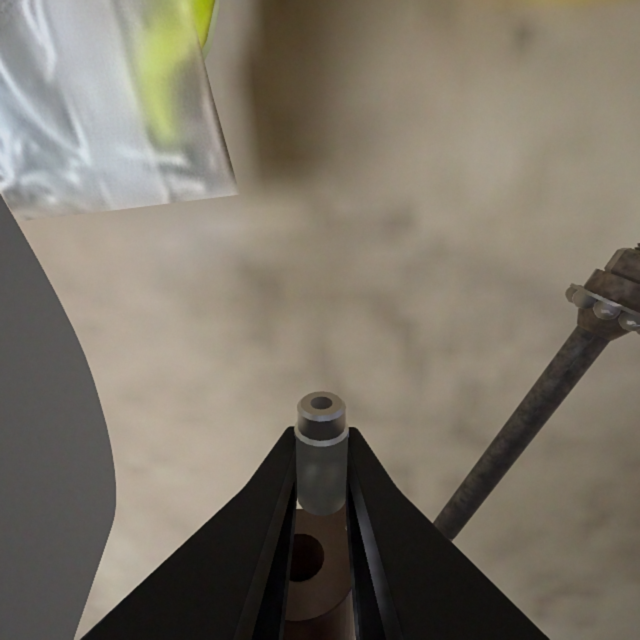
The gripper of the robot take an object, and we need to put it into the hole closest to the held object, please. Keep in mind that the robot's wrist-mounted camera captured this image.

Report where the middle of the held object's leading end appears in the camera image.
(321, 498)
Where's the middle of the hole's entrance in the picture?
(299, 556)
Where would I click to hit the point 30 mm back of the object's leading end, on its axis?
(321, 415)
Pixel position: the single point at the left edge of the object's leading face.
(298, 499)
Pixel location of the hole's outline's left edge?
(273, 557)
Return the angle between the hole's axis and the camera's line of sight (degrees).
37.3°
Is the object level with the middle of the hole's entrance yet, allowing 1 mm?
no
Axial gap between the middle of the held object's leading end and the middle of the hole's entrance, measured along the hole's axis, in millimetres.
28.8 mm
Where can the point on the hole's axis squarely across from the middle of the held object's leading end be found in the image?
(296, 488)
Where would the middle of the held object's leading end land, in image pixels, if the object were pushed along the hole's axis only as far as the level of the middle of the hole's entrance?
(322, 567)
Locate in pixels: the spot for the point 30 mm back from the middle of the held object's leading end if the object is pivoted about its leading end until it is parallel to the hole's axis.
(320, 412)
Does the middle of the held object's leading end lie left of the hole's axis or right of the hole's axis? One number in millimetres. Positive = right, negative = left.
7.6
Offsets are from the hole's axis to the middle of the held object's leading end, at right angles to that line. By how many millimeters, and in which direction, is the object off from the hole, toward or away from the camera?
4.4 mm toward the camera
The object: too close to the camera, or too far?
Too close
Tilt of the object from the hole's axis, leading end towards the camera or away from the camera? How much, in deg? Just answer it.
away, 2.2°
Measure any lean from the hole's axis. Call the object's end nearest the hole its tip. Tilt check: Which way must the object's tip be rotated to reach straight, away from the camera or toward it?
The tip must be rotated 2.2° toward the camera.
